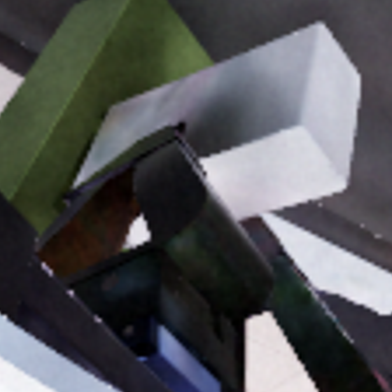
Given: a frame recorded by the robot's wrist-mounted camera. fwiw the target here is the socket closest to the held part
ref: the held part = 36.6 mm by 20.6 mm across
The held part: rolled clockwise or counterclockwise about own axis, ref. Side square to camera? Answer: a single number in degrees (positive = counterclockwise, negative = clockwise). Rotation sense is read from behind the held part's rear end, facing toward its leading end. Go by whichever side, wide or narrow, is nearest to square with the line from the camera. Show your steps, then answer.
Across its leading end, its midline runs from x=86, y=151 to x=133, y=201
Square to the camera, that would run from x=98, y=141 to x=122, y=213
So it's rolled about 36° counterclockwise
Final answer: 36
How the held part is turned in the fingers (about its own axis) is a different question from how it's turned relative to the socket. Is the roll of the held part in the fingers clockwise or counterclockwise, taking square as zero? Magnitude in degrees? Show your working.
Across its leading end, its midline runs from x=86, y=151 to x=133, y=201
Square in the fingers, that would run from x=87, y=150 to x=133, y=202
So it's rolled about 2° counterclockwise
Final answer: counterclockwise, 2°
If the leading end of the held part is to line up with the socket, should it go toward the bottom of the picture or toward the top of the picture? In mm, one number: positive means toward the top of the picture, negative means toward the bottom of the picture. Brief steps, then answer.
Leading end at x=110, y=177, socket at x=104, y=182
Gap along the axis ≈ 1.0 mm
Pushed straight in, it lands at x=107, y=178
Its miss has a component of 3.5 px toward the top of the picture
Scale that way ≈ 3.7 px/mm
Offset = 3.5 / 3.7 = 0.9 mm
Final answer: -0.9
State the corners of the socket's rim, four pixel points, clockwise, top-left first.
x=105, y=109, x=149, y=161, x=103, y=260, x=52, y=206
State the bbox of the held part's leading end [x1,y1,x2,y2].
[62, 106, 151, 252]
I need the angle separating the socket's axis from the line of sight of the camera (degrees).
49°
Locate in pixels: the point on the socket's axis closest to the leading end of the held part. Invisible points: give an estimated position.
x=107, y=181
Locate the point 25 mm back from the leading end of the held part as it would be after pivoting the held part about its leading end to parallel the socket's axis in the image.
x=183, y=155
